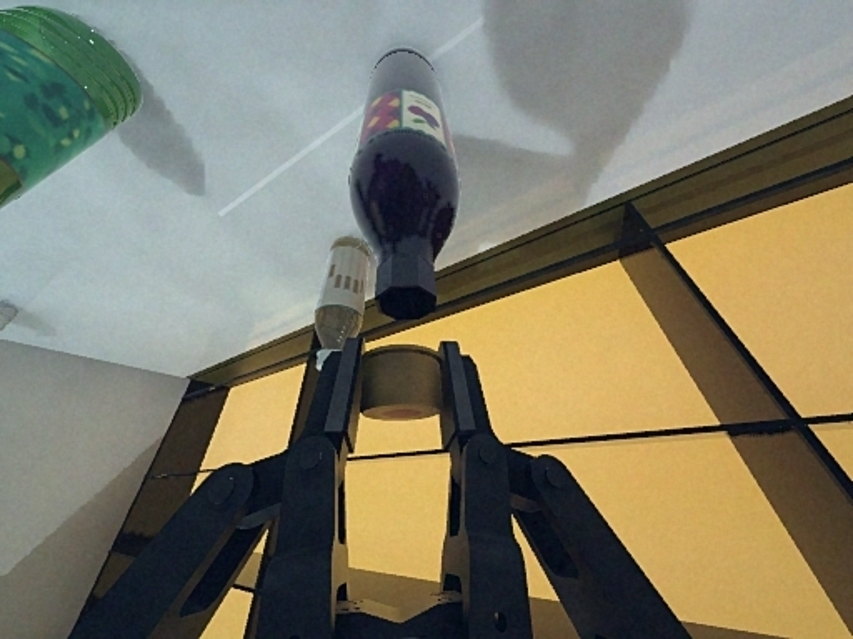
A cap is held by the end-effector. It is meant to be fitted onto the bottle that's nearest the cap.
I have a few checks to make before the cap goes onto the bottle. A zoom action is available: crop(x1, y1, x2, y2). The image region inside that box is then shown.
crop(280, 210, 480, 410)
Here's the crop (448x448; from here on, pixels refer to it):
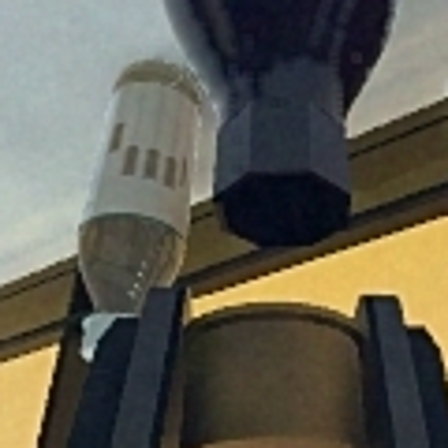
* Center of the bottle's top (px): (283, 213)
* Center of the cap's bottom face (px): (274, 341)
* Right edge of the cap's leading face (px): (364, 340)
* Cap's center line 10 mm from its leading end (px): (273, 396)
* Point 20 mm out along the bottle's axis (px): (283, 313)
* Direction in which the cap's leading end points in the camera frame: [-0.04, -0.85, 0.53]
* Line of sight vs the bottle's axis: 55°
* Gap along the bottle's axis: 20.4 mm
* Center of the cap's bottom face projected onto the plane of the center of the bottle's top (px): (275, 245)

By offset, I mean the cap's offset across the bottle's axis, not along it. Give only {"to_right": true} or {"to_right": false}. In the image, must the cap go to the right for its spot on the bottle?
{"to_right": true}

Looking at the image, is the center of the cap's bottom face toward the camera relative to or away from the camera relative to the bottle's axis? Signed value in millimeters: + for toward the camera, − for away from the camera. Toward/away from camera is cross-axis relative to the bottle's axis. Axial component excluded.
-11.3

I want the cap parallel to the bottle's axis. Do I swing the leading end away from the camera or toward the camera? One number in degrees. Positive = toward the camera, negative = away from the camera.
0
